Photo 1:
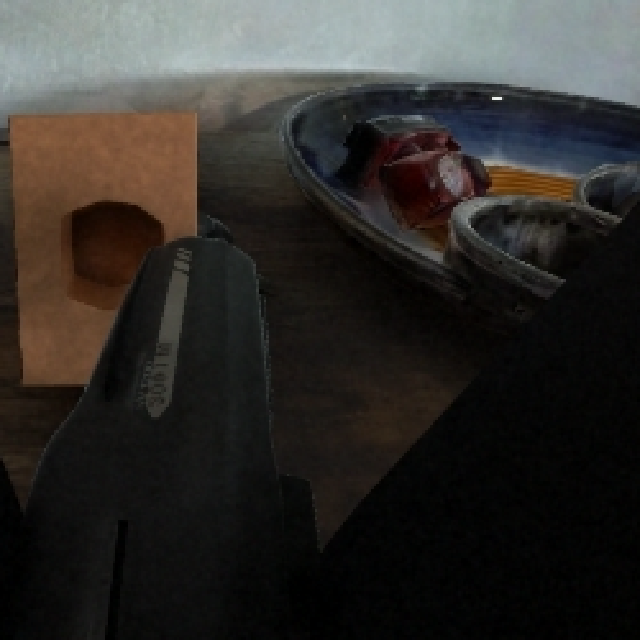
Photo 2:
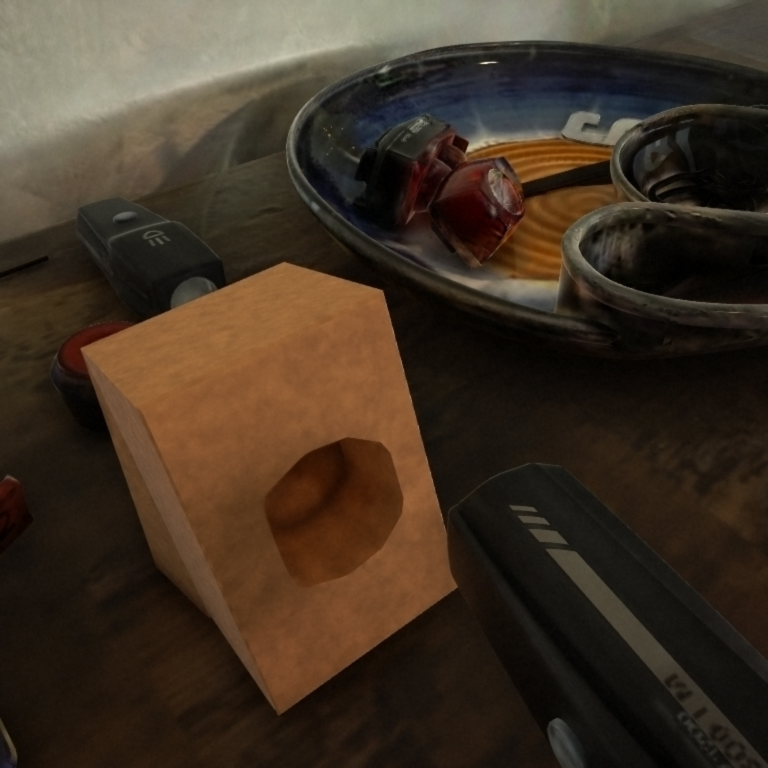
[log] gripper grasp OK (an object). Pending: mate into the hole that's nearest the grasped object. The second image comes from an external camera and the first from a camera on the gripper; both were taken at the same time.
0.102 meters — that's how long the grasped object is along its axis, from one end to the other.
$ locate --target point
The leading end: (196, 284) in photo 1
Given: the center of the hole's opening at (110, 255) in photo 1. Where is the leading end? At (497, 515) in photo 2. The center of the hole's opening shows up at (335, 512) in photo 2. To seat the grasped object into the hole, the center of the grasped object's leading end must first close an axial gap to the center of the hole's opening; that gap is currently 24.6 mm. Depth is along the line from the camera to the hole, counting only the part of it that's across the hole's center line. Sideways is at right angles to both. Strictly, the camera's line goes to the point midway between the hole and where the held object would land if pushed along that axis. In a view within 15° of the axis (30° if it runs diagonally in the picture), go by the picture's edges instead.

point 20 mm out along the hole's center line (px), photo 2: (390, 556)
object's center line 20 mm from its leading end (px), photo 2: (564, 597)
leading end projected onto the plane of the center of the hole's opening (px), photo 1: (188, 261)
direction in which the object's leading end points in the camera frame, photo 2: [-0.46, -0.57, 0.68]
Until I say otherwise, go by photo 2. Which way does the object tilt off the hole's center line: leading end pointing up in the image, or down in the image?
up
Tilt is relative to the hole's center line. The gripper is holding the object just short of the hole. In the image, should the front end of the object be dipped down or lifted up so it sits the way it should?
down
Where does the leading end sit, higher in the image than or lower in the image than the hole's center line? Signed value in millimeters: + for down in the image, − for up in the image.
-17
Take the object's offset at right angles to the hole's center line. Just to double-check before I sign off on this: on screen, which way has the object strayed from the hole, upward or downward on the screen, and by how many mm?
Upward, 17 mm
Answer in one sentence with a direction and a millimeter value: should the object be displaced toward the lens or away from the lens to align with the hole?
It should be displaced 12 mm toward the lens.
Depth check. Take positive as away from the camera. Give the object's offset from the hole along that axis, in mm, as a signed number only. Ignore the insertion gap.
+12
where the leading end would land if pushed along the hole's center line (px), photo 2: (420, 468)
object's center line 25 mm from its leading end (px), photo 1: (188, 351)
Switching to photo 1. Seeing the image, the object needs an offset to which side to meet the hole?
The left
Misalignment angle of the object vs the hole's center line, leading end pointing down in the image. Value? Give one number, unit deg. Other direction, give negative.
-18
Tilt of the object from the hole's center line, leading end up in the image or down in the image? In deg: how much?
18° up
